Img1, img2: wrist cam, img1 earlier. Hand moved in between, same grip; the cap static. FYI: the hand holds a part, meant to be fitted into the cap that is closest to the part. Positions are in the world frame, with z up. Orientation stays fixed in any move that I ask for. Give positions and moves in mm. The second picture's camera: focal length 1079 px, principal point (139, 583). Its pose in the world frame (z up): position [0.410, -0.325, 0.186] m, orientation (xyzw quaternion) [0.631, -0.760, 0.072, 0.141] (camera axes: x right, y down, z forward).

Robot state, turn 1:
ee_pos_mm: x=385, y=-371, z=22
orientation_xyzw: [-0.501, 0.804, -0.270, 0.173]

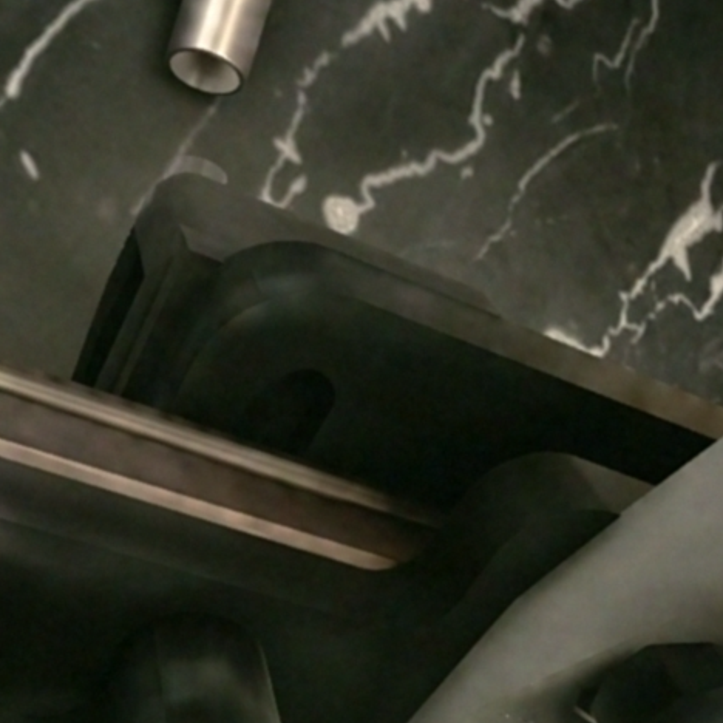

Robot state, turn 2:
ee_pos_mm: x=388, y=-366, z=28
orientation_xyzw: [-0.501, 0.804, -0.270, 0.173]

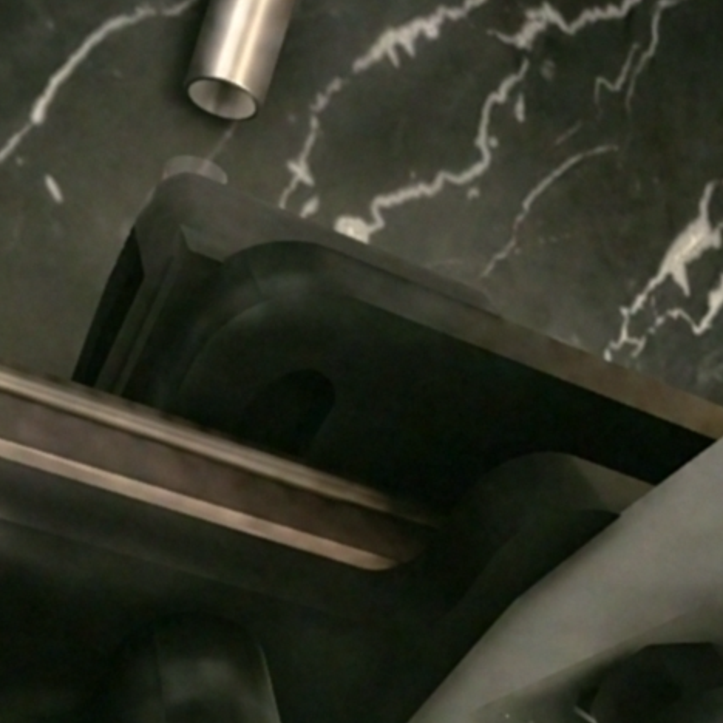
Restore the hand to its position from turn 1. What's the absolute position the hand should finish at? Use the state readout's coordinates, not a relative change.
x=385, y=-371, z=22
